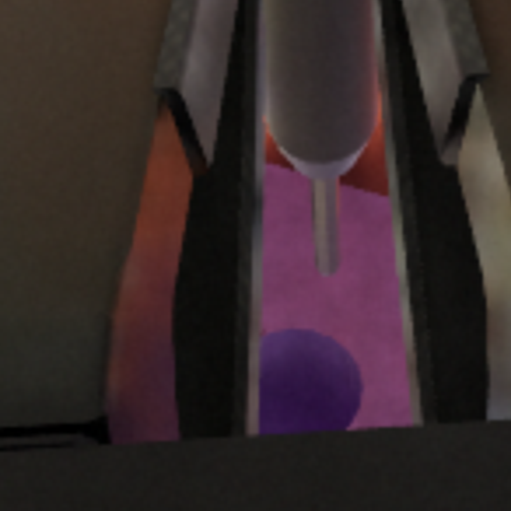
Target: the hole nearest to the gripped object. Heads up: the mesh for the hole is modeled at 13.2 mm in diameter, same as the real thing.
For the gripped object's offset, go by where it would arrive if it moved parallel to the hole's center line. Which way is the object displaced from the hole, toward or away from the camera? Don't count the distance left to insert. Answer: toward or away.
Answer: away
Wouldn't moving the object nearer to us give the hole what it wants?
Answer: Yes
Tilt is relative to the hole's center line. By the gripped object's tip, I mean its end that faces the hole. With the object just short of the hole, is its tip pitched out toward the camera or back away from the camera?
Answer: Back away from the camera
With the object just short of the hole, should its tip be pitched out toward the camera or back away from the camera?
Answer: Out toward the camera
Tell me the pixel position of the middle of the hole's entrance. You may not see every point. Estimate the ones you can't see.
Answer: (292, 390)
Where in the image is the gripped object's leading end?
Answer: (328, 275)
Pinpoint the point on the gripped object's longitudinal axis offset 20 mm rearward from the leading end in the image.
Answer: (324, 167)
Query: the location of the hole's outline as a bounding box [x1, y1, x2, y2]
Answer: [222, 328, 362, 455]
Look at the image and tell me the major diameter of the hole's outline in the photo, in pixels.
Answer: 140 px
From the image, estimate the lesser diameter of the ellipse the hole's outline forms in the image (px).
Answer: 125 px
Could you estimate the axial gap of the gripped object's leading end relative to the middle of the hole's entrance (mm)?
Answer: 14.1 mm
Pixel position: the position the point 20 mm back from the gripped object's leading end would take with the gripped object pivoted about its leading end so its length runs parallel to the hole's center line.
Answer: (324, 139)
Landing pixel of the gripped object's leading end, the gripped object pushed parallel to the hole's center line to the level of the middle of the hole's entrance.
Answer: (331, 361)
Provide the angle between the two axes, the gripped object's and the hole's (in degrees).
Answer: 8°
